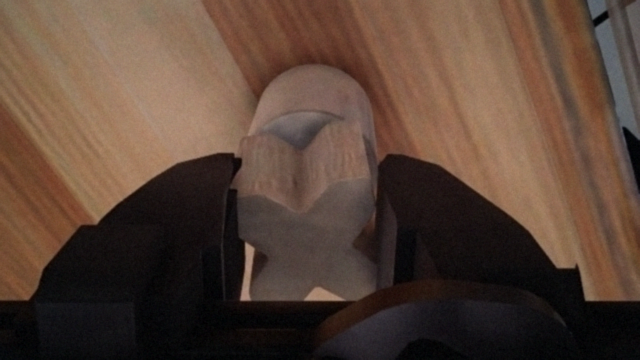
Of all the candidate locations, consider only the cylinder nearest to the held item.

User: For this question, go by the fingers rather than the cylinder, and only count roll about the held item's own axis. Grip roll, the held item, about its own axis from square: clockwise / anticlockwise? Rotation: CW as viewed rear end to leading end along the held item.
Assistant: Anticlockwise

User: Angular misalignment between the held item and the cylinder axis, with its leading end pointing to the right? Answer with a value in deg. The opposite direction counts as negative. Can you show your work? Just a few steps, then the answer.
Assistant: Leading end at [308, 183]
20 mm back along its center line: [309, 237]
If it were straight, that would be at [303, 238]
The difference has a component of 6.5 px to the right
At about 5.76 px/mm, that's 6.5 / 5.76 = 1.1 mm
Its rear end leans asin(1.1 / 20) = 3° that way, so its leading end points to the left
Answer: -3

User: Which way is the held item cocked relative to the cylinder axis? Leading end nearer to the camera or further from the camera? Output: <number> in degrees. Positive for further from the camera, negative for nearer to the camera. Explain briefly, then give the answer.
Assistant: If it were straight, the held item would be seen about 29° from end-on
It's seen about 28° from end-on
Its rear end leans 29 - 28 = 1° nearer to the camera, so its leading end points further from the camera
Answer: +1
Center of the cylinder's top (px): [308, 174]
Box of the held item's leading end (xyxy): [236, 116, 375, 243]
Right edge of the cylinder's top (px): [378, 182]
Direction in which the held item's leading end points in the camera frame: [-0.02, -0.47, 0.88]
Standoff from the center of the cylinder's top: 3.5 mm
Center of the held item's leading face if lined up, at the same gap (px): [307, 182]
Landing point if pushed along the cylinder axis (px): [309, 175]
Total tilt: 3°
